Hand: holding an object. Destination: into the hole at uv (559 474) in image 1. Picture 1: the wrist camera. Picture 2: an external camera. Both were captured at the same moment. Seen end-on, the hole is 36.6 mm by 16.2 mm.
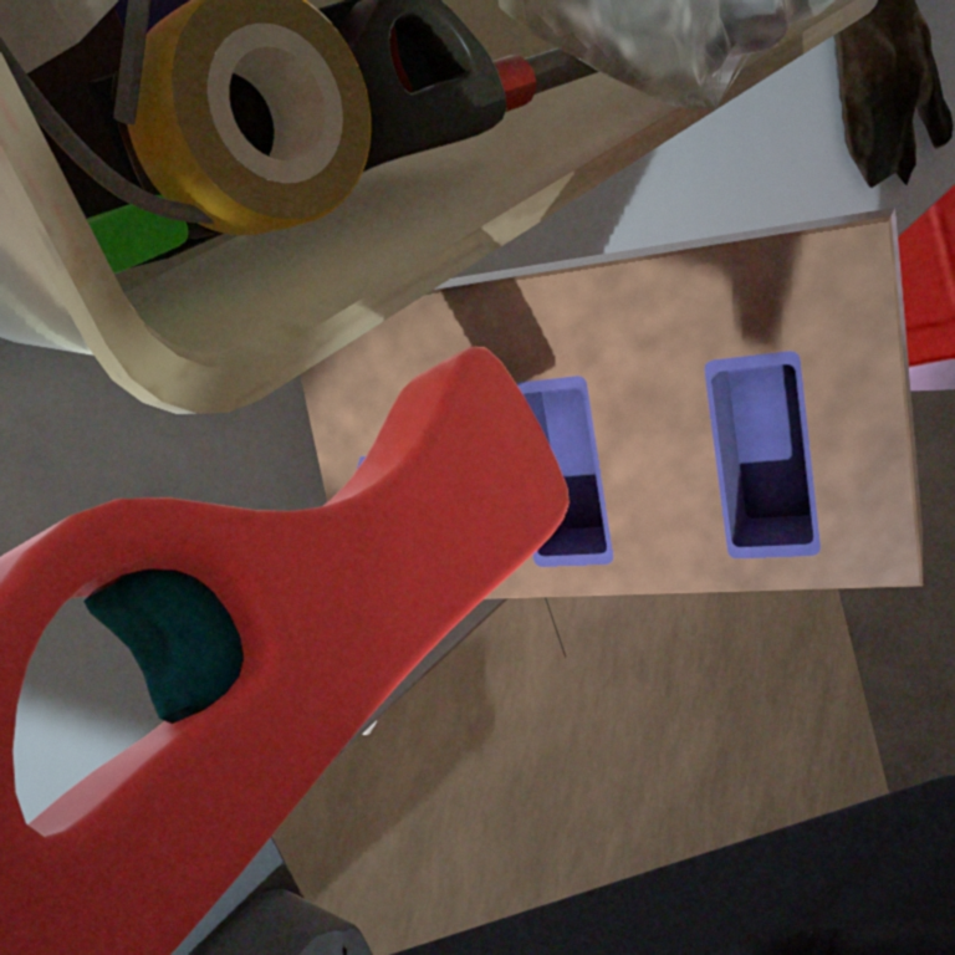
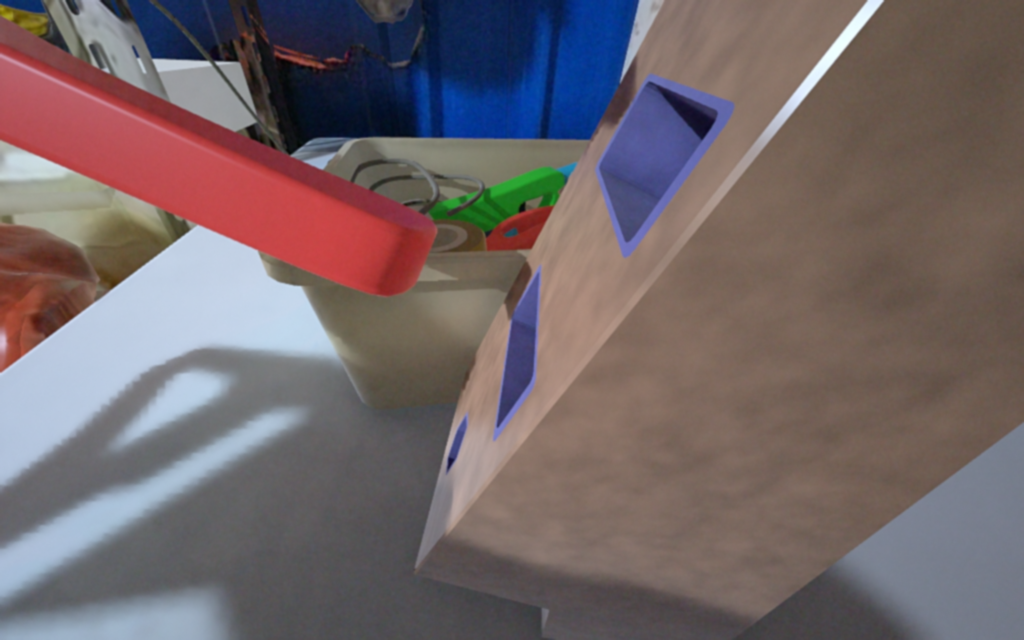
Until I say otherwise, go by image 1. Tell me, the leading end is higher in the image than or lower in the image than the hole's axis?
higher
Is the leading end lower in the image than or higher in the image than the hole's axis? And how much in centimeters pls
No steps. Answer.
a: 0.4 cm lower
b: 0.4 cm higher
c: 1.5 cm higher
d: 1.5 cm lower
c
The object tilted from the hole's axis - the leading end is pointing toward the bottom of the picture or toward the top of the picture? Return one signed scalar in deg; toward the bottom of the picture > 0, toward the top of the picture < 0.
0
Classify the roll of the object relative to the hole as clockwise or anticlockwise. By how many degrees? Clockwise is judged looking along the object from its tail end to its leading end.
anticlockwise, 20°
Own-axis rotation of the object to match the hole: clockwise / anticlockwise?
clockwise
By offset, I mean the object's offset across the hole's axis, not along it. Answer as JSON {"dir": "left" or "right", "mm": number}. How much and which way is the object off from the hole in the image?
{"dir": "left", "mm": 3}
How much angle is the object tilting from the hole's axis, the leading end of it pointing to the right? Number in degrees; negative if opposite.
-2
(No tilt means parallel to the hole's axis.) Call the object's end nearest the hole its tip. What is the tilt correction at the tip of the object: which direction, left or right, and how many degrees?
Right, 2°
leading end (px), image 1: x=506, y=434
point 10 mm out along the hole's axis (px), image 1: x=544, y=487
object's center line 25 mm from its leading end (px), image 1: x=459, y=470
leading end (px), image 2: x=425, y=259
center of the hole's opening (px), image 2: x=520, y=340
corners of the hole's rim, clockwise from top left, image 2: x=539, y=269, x=533, y=378, x=495, y=431, x=512, y=317
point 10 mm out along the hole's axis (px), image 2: x=477, y=323
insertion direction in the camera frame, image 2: [0.91, 0.37, 0.18]
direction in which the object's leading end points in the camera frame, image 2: [0.90, 0.39, 0.21]
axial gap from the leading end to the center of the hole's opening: 2.6 cm
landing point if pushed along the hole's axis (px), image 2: x=524, y=301
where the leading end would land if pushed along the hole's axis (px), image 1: x=548, y=406
